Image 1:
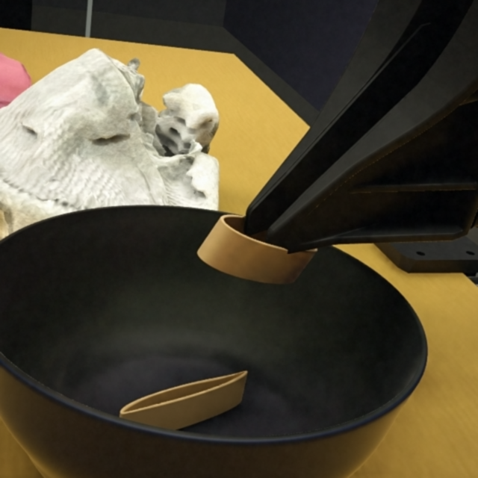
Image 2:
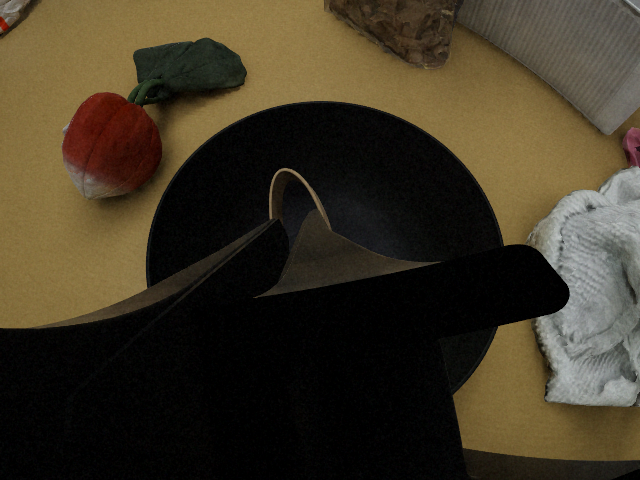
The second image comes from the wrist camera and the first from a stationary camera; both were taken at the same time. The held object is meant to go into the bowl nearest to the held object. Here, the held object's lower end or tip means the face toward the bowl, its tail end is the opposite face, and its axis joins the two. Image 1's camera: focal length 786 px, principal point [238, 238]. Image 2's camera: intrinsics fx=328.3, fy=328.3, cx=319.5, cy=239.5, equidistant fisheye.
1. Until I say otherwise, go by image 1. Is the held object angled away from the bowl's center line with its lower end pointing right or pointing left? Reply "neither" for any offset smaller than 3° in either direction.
left
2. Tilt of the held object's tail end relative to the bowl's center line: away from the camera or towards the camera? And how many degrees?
away, 3.4°
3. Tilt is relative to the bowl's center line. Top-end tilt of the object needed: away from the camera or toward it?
The top end needs tilting 3.4° toward the camera.
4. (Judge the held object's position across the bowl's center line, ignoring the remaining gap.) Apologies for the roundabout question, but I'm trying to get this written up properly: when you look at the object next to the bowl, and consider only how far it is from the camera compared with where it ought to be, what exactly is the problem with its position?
It's too close to the camera
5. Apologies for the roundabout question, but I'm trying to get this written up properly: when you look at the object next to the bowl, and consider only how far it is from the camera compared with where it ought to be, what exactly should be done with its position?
Move it farther from the camera
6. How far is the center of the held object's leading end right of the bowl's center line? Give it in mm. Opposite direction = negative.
14.0
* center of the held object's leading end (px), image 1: [246, 267]
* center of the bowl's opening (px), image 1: [203, 293]
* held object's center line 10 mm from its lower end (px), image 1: [261, 246]
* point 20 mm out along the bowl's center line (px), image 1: [211, 245]
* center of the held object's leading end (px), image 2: [309, 244]
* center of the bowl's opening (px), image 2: [331, 235]
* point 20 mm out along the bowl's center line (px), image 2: [335, 214]
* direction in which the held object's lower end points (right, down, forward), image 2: [0.13, 0.02, 0.99]
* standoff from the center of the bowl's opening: 15.1 mm
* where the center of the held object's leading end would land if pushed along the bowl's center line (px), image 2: [309, 258]
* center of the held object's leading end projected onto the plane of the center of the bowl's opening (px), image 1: [240, 303]
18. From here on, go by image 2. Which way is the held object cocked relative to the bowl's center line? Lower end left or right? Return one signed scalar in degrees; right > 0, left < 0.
7.2
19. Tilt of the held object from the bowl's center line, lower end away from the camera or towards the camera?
away
